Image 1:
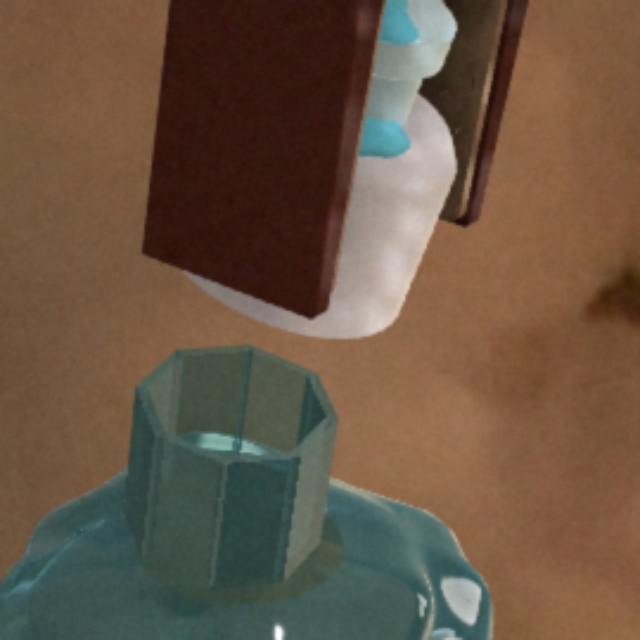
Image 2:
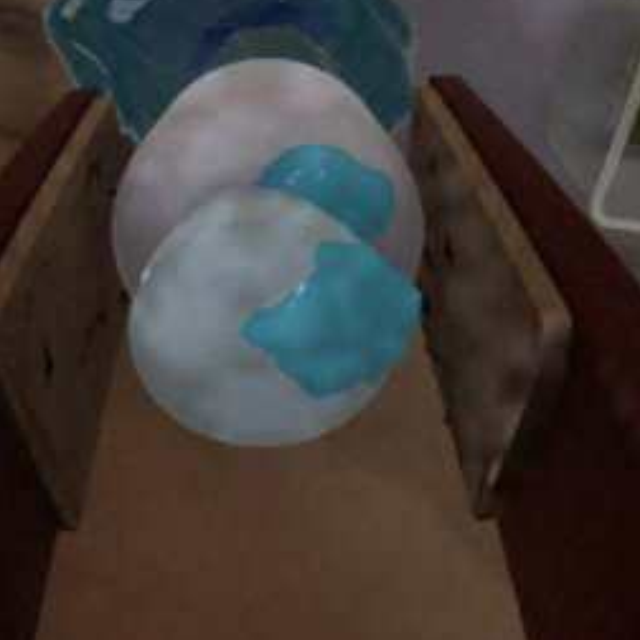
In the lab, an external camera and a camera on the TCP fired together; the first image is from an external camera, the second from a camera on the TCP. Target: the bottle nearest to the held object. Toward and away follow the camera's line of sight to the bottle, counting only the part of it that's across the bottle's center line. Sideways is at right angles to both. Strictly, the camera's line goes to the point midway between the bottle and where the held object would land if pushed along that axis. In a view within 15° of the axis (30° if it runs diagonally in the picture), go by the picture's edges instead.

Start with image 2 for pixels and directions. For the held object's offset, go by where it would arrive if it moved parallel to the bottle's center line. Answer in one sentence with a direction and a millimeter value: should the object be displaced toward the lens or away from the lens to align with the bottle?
It should be displaced 3.0 mm away from the lens.

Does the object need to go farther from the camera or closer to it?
Farther from the camera, by 3.0 mm.

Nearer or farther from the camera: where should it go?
farther

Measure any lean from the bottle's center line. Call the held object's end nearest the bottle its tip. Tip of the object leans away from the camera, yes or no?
Yes

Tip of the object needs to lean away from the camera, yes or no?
No

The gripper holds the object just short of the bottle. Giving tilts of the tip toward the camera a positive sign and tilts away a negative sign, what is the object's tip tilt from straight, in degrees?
-12°

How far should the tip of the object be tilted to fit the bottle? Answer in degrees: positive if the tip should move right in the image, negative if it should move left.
-6°

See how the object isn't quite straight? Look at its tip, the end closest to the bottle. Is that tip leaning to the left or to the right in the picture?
Right

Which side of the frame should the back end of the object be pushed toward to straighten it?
Right

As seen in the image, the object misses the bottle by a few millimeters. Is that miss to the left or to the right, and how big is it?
To the left, 6.1 mm

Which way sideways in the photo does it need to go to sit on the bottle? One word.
right
